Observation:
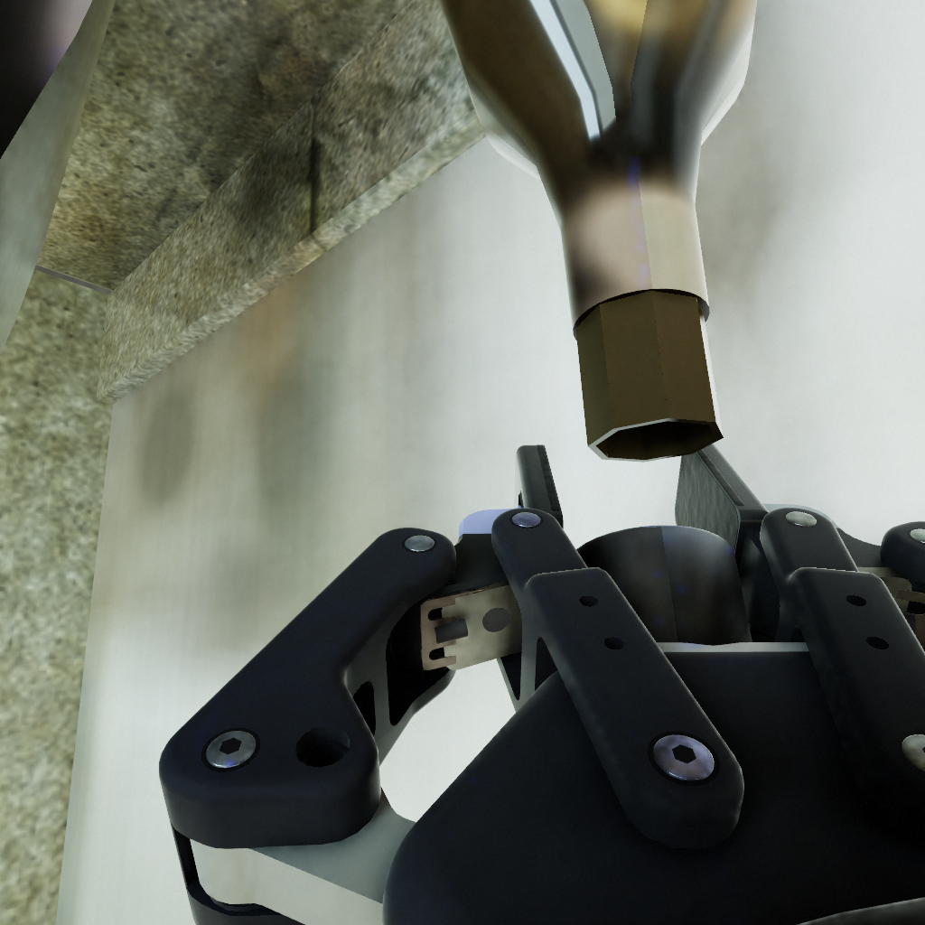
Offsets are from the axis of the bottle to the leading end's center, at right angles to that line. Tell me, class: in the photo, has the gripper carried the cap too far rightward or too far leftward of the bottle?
It has carried it too far leftward.

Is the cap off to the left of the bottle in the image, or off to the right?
It's off to the left.

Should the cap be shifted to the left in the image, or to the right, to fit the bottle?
It should be shifted to the right.

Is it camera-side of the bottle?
No.

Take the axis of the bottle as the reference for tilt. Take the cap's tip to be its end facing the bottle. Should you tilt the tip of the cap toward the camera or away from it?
toward

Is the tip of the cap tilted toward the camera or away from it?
away
